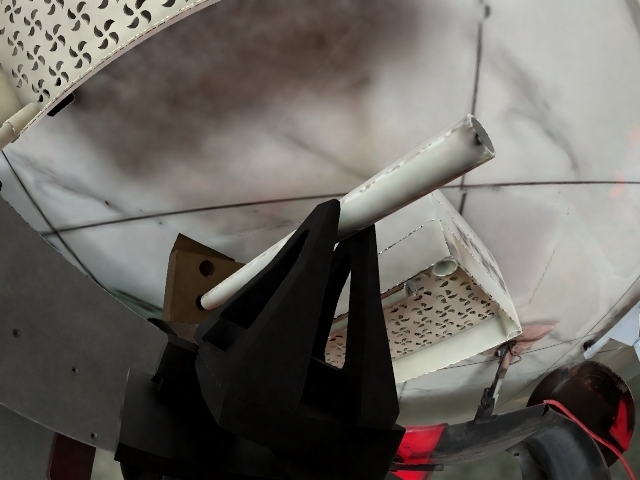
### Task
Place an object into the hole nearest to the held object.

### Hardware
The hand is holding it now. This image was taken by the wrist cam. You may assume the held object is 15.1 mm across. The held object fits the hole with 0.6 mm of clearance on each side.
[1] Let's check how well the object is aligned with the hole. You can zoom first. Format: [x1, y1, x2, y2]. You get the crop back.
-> [190, 250, 290, 350]
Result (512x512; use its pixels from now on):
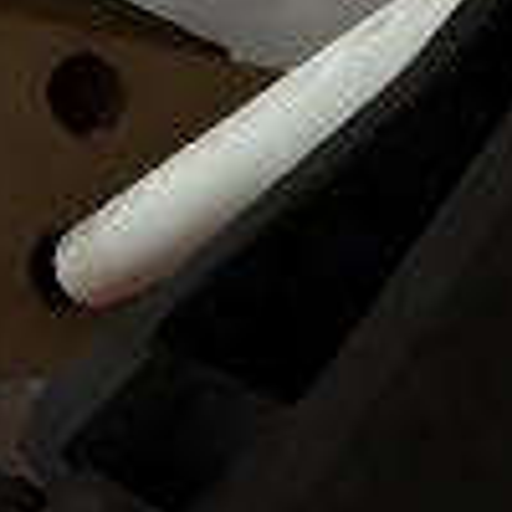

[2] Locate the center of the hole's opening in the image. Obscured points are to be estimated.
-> [69, 269]

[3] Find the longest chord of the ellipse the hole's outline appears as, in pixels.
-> 87

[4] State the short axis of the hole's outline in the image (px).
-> 79

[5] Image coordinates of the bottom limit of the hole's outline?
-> [74, 312]

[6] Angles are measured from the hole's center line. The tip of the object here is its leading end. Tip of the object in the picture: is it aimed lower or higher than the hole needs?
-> lower

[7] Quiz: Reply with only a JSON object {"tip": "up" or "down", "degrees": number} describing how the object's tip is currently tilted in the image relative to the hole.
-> {"tip": "down", "degrees": 8}

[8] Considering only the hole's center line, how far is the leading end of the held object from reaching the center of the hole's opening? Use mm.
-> Hard to tell at this size: probably 4 to 36 mm. A closer look would settle it.

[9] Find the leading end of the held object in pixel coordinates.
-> [94, 265]

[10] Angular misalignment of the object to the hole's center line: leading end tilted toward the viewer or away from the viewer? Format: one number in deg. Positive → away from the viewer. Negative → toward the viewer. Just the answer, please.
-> 3

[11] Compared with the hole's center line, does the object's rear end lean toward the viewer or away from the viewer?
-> Toward

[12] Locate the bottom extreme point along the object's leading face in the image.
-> [101, 307]

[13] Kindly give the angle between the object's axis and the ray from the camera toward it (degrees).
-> 19

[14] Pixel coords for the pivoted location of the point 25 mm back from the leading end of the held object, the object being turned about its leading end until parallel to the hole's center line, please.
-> [145, 260]

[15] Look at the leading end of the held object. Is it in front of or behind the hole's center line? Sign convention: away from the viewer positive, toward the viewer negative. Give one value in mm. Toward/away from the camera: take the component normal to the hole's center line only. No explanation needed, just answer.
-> -0.5

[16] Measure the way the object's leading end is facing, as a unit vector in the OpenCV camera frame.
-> [-0.59, 0.34, 0.73]

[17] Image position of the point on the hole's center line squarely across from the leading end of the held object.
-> [97, 267]

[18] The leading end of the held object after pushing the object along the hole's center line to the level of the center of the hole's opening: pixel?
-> [67, 268]
